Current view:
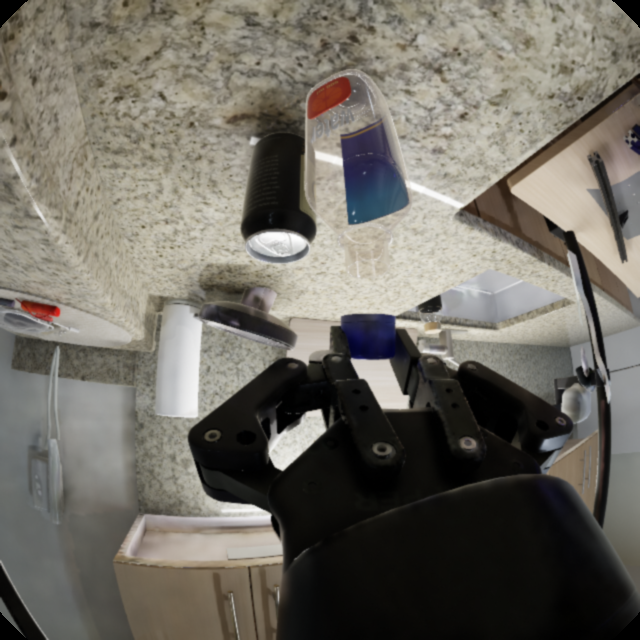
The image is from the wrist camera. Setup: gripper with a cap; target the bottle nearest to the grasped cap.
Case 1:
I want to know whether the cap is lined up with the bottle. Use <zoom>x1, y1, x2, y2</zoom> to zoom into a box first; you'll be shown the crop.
<zoom>280, 240, 450, 410</zoom>
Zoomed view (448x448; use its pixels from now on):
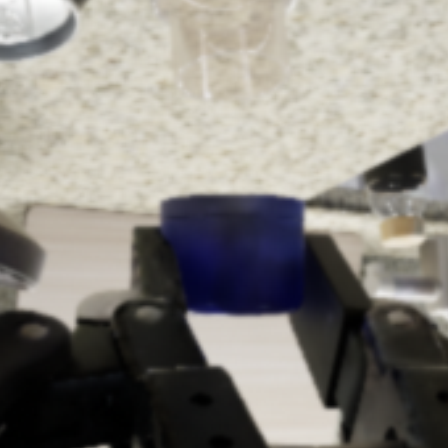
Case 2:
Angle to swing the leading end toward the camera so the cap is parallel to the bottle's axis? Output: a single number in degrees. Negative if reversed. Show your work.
If it were straight, the cap would be seen about 73° from end-on
It's seen about 84° from end-on
Its tail end leans 84 - 73 = 11° away from the camera, so its leading end points toward the camera
So: -11
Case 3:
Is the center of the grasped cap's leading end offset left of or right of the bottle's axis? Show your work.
Leading end at x=232, y=202, bottle at x=232, y=76
Gap along the axis ≈ 25.1 mm
Pushed straight on, it lands at x=224, y=93
Its miss has a component of 9.9 px left
Scale that way ≈ 4.61 px/mm
Offset = 9.9 / 4.61 = 2.1 mm
So: left
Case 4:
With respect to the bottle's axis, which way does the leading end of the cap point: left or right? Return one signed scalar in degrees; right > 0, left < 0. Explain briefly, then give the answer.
Leading end at x=232, y=202
20 mm back along its center line: x=231, y=297
If it were straight, that would be at x=238, y=295
The difference has a component of 6.4 px left
At about 4.83 px/mm, that's 6.4 / 4.83 = 1.3 mm
Its tail end leans asin(1.3 / 20) = 4° that way, so its leading end points right
So: 4
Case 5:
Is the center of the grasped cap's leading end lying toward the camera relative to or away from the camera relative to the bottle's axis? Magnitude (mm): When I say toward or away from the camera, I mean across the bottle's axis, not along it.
away, 8.1 mm
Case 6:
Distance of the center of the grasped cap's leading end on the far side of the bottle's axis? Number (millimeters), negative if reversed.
8.1
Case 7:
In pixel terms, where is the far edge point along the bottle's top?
x=234, y=101
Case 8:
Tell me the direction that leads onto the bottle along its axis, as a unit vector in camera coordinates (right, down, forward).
[-0.02, -0.96, 0.28]
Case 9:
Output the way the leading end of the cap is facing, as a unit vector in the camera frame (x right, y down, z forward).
[0.01, -1.00, 0.10]
